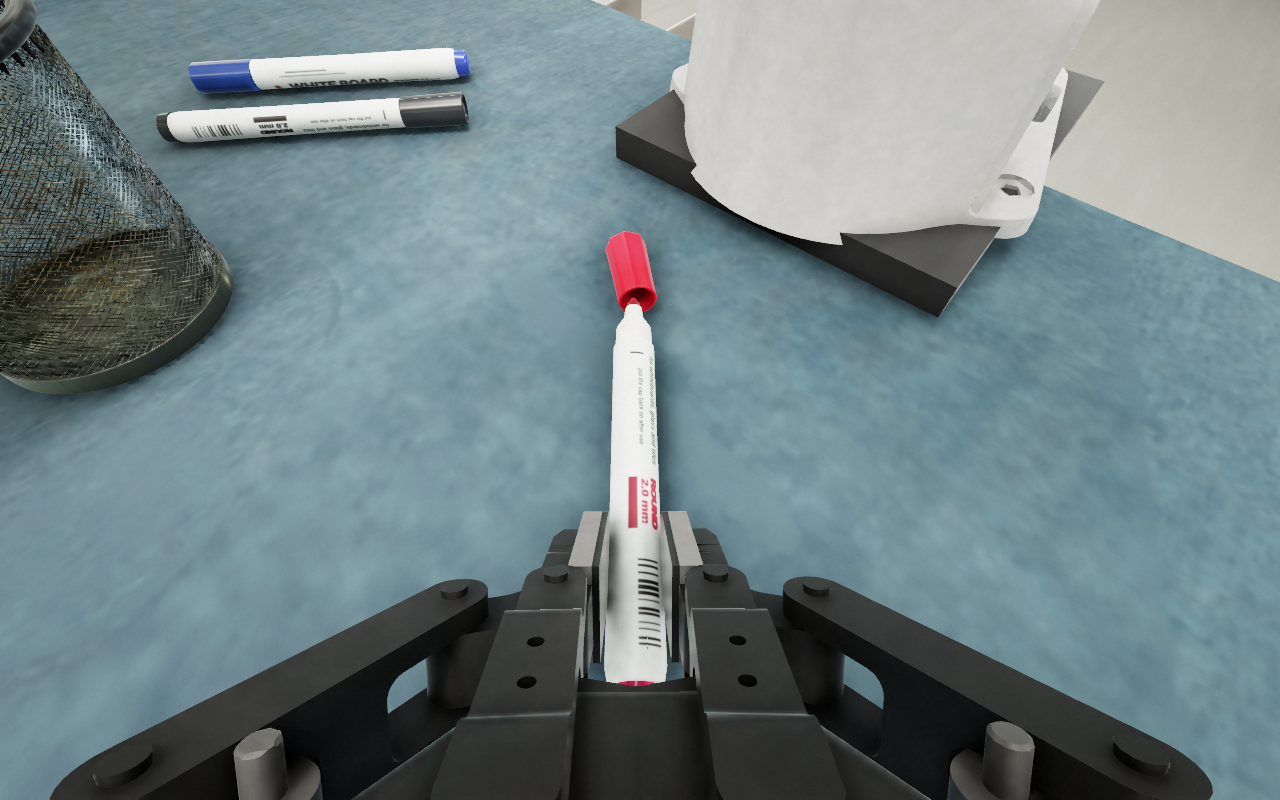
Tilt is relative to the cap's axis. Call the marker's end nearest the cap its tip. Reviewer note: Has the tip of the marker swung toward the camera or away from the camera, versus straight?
The tip has swung 4° away from the camera.
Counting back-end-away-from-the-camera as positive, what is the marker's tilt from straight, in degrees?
-4 degrees
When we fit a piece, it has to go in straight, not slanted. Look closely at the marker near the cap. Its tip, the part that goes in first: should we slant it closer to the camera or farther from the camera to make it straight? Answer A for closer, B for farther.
A
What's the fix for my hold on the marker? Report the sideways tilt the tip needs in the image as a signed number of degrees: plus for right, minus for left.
-8°
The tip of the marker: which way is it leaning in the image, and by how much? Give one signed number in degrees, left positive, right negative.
-8°
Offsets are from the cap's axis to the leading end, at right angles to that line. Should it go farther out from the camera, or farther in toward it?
Farther out from the camera, 2.7 mm.
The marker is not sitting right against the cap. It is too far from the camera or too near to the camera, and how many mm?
Too near to the camera, by 2.7 mm.
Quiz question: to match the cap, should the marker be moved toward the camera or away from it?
Away from it
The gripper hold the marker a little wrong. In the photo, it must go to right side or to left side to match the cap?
Right side
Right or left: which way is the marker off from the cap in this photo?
It's off to the left.
